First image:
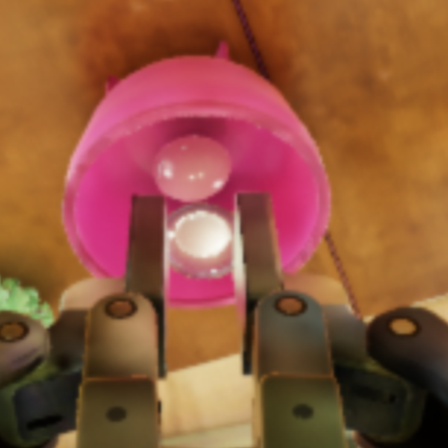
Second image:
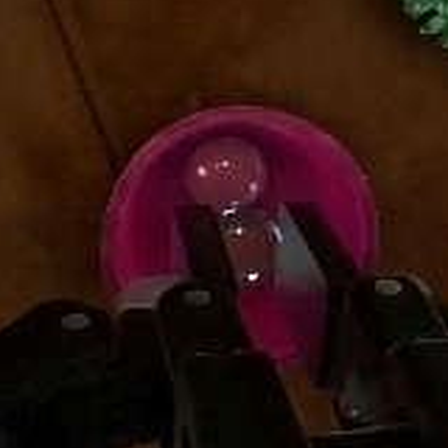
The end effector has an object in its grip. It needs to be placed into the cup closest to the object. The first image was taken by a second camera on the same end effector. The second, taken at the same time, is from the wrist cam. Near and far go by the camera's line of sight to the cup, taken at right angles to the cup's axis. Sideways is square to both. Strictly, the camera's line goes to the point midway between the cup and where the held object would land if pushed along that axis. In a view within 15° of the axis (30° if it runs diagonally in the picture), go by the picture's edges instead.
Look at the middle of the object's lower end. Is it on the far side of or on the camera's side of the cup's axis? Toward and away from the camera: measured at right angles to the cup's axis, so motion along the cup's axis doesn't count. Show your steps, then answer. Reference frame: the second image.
The second image: leading end at [239, 240], cup at [243, 250]
The first image: leading end at [202, 235], cup at [196, 218]
Let g be the gap along the axis, d the offset away from the second image's camera, and s the offset to the right in the second image
s ≈ 0.2 mm
In the second image it looks -2.2 mm out along the axis: 0.33 g + 0.94 d = -2.2
In the first image it looks 3.8 mm out along the axis: 0.66 g - 0.69 d + 0.29 s = 3.8
Solving: g = 2.4 mm, d = -3.2 mm
Final answer: camera's side
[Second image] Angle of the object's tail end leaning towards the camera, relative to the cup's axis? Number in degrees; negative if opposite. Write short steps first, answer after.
If it were straight, the object would be seen about 19° from end-on
It's seen about 31° from end-on
Its tail end leans 31 - 19 = 12° away from the camera, so its leading end points towards the camera
Final answer: -12
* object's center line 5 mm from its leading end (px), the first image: [203, 246]
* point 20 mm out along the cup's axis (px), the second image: [258, 282]
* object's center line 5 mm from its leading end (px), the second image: [244, 252]
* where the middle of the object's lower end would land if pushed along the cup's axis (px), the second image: [238, 237]
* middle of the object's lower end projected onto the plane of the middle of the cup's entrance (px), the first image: [202, 228]
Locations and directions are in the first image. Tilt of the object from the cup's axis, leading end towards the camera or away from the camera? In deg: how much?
12° away
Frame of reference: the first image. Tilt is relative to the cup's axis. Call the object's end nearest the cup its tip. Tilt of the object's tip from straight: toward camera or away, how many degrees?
Away, 12°
